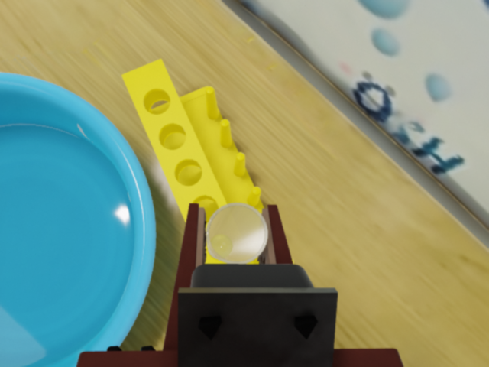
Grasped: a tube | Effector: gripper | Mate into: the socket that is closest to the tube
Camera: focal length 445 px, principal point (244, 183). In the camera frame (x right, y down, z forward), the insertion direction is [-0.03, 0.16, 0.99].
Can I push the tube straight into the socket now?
No. Swing the tube's rear end 3 degrees to the left, pivoting on its leading end. Then push it straight in.
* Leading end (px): (220, 246)
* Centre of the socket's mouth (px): (221, 246)
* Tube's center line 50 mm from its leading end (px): (222, 245)
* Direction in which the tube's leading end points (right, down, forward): [-0.08, 0.16, 0.98]
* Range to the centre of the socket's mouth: 34.5 cm
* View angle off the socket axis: 2 degrees

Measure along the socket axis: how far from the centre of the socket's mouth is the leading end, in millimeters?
Unclear when looking along the axis: roughly 0 to 14 mm. A side view would settle it.
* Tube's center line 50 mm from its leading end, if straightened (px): (218, 245)
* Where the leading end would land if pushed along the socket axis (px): (220, 246)
